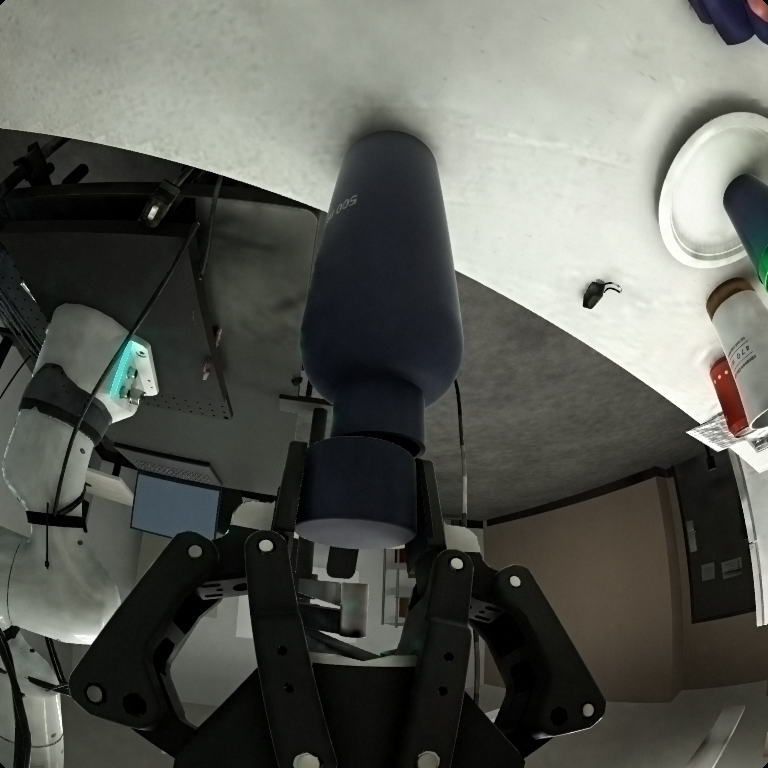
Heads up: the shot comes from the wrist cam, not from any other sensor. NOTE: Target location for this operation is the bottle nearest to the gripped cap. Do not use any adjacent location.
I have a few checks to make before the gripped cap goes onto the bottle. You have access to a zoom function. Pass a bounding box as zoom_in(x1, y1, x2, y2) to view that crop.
zoom_in(260, 360, 470, 570)
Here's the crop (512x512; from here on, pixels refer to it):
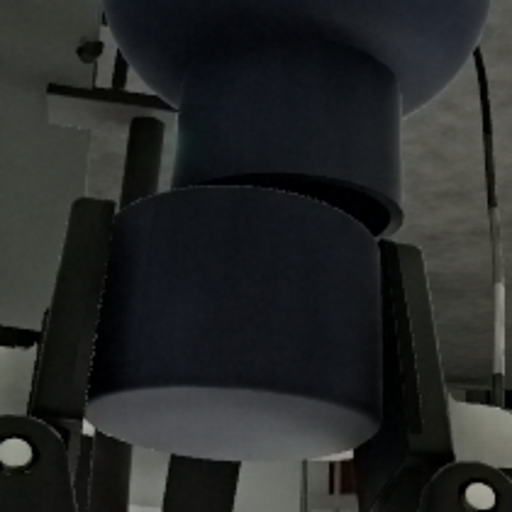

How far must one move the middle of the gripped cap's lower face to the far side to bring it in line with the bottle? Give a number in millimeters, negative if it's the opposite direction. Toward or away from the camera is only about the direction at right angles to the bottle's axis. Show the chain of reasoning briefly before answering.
Leading end at (240, 251), bottle at (285, 219)
Gap along the axis ≈ 5.8 mm
Pushed straight on, it lands at (242, 216)
Its miss has a component of 0.7 px to the near side
Scale that way ≈ 2.25 px/mm
Offset = 0.7 / 2.25 = 0.3 mm
So: 0.3

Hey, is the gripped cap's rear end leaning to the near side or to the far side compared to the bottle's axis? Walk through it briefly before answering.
If it were straight, the gripped cap would be seen about 72° from end-on
It's seen about 64° from end-on
Its rear end leans 72 - 64 = 8° to the near side, so its leading end points to the far side
So: Near side

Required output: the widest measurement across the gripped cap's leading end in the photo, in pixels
277 px

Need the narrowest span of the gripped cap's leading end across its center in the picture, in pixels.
122 px

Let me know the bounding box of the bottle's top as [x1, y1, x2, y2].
[167, 172, 403, 255]

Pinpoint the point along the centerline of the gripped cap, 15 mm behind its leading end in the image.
(234, 343)

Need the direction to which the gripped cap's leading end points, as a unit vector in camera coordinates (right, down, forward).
[0.02, -0.79, 0.62]
